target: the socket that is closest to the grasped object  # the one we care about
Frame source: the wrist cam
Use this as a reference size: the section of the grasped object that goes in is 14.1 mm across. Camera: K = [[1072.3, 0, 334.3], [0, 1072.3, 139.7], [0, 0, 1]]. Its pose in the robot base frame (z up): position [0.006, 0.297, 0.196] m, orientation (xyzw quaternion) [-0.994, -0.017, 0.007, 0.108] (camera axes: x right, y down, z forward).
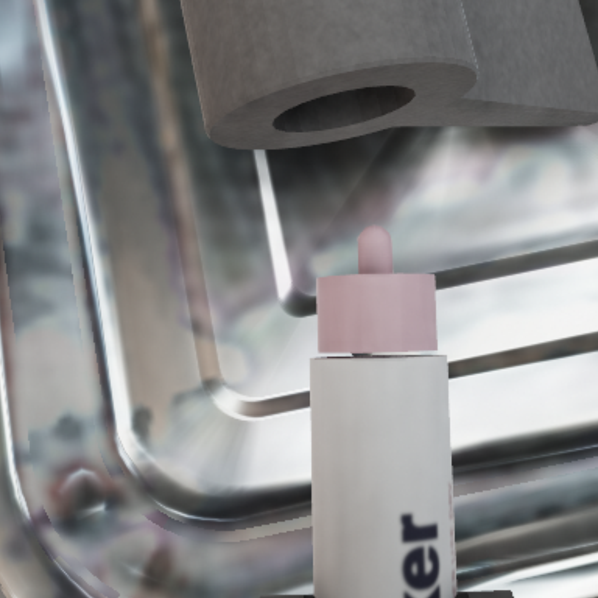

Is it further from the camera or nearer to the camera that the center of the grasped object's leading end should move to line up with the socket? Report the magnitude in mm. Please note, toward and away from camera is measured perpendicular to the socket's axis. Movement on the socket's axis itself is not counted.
12.0 mm further

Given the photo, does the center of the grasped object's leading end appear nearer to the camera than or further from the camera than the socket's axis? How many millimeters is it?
12.0 mm nearer

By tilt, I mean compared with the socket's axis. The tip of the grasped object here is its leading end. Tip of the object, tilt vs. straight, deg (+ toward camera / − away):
2°

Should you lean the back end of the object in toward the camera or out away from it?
toward

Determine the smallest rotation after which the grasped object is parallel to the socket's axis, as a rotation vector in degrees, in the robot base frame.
[-2, -1, 11]

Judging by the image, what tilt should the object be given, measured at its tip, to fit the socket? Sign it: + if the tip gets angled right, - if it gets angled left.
-11°

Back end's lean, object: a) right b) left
b

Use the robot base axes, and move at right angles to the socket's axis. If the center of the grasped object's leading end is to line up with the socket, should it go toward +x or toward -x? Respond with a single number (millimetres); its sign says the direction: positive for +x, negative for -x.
0.1

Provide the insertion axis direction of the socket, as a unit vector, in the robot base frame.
[-0.25, 0.97, 0.00]

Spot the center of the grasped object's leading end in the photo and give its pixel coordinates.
x=374, y=225

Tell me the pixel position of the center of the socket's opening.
x=343, y=110

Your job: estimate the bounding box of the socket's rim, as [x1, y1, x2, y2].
[272, 85, 414, 132]

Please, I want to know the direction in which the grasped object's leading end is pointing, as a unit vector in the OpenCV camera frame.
[-0.02, -0.98, 0.18]

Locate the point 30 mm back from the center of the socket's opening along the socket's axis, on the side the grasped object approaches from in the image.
x=392, y=329

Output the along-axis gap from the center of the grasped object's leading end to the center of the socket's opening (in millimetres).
17.7

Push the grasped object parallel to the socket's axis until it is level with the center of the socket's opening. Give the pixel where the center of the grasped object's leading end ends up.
x=343, y=87

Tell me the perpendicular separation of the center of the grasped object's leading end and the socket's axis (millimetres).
12.0
